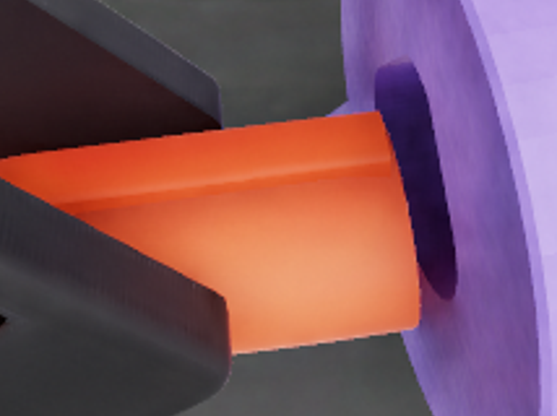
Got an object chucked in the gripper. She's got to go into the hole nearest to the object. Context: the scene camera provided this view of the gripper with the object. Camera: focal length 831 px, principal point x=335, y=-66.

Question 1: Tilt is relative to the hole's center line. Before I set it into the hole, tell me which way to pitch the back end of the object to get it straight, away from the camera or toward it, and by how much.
Toward the camera by 4°
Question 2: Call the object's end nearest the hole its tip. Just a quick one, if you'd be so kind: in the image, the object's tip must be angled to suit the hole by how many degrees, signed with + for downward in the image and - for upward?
-4°
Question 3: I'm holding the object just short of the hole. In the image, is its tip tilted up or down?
Down
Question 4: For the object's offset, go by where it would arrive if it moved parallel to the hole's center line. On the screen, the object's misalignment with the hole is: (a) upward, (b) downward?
(b) downward
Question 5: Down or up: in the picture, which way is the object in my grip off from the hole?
down
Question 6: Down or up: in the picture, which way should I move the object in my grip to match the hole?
up
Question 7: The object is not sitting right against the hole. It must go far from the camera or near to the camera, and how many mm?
Near to the camera, by 3.4 mm.
